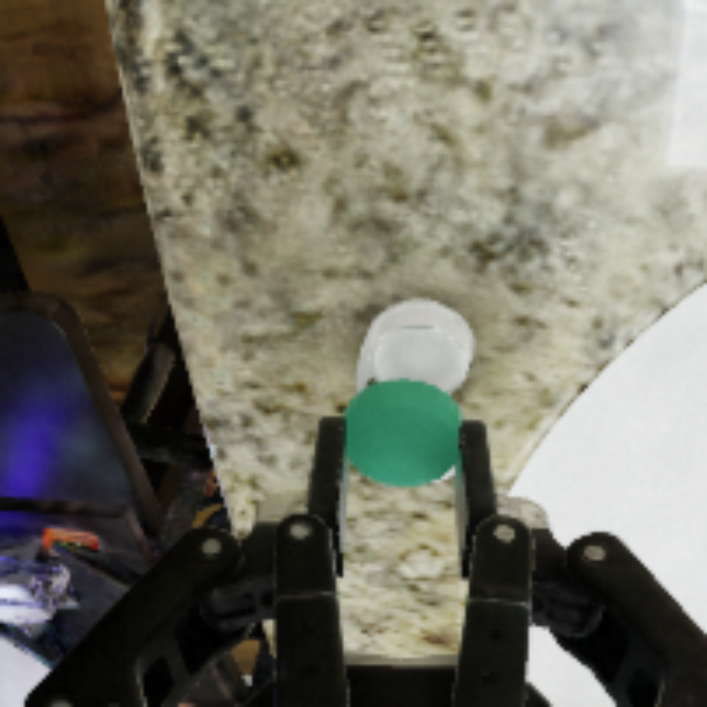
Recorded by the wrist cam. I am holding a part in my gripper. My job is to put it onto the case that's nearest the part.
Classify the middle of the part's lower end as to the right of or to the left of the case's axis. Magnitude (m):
0.0020 m left

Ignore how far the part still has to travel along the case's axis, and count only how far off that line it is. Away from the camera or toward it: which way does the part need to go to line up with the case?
toward

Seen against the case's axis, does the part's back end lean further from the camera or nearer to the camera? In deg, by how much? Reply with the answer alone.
1° nearer

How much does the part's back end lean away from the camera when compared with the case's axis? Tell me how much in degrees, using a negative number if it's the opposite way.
-1

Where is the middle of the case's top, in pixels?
(418, 364)

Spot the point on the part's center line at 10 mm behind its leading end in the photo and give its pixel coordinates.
(401, 452)

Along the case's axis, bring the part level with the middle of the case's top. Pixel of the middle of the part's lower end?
(409, 383)

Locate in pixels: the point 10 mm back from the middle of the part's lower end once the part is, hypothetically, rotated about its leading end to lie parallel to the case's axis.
(401, 452)
